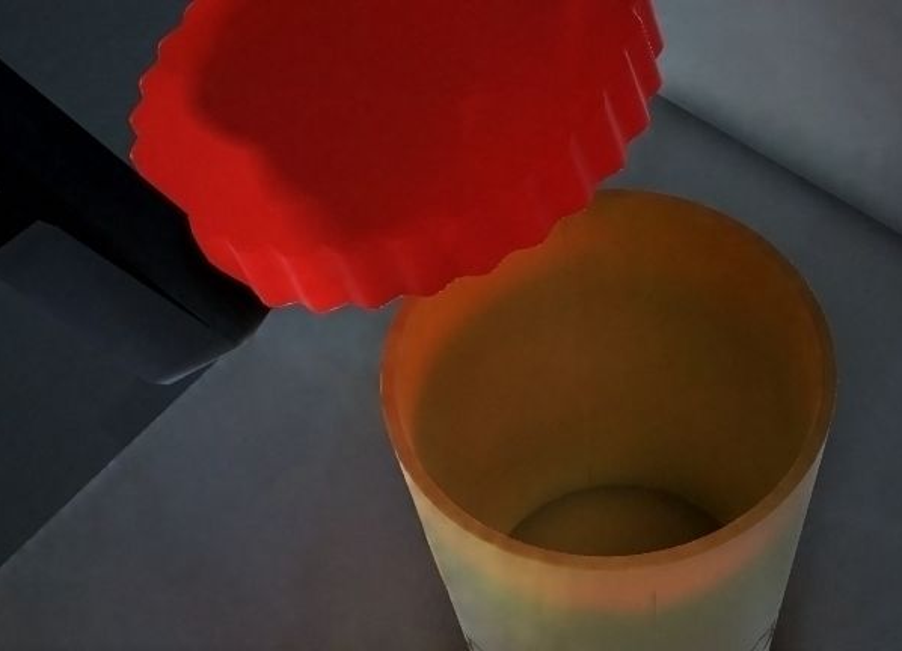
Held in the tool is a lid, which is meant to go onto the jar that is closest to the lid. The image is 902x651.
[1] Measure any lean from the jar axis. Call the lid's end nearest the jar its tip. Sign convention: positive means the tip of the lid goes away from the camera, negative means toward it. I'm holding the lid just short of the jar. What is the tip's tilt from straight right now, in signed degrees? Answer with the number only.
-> -8.7

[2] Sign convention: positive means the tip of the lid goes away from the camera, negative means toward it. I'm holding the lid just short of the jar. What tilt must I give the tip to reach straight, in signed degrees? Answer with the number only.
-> 8.7

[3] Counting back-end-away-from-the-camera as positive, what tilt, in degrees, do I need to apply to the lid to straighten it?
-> -8.7 degrees

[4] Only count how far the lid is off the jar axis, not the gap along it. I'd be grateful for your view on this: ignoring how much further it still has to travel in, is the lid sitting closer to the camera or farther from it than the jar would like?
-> farther

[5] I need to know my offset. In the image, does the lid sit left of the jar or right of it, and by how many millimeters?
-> Left of it, 16.6 mm

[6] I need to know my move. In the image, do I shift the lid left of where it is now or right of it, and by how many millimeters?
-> Right of it, 16.6 mm

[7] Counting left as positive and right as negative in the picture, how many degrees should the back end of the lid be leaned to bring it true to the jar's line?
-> -12.6°

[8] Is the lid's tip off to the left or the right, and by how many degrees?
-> The right, 12.6°
